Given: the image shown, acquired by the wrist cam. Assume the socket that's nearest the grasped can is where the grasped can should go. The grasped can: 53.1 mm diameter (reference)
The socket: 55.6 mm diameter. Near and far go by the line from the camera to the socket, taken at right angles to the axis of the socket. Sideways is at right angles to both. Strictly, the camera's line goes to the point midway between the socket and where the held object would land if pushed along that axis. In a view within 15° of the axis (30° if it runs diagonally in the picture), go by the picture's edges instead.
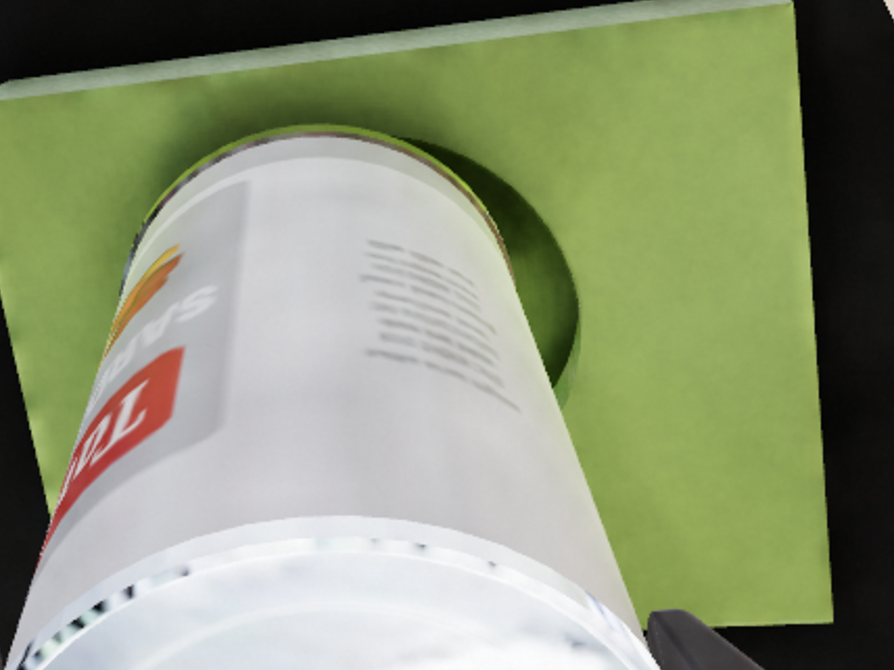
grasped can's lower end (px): (318, 311)
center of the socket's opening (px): (378, 329)
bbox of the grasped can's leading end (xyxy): [122, 124, 514, 479]
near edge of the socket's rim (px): (451, 150)
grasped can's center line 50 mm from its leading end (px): (324, 534)
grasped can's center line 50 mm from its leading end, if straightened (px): (231, 496)
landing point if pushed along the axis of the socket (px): (325, 297)

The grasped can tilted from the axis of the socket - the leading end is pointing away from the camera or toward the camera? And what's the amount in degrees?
toward, 1°

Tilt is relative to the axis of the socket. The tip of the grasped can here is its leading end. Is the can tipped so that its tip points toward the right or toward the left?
Its tip points toward the left.

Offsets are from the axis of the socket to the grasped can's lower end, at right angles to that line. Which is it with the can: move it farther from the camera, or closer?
Move it farther from the camera, 1.5 mm.

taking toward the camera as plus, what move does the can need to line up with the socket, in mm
-1.5 mm

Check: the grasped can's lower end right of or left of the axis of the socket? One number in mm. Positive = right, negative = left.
-8.5

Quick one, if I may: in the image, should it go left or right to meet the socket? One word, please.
right
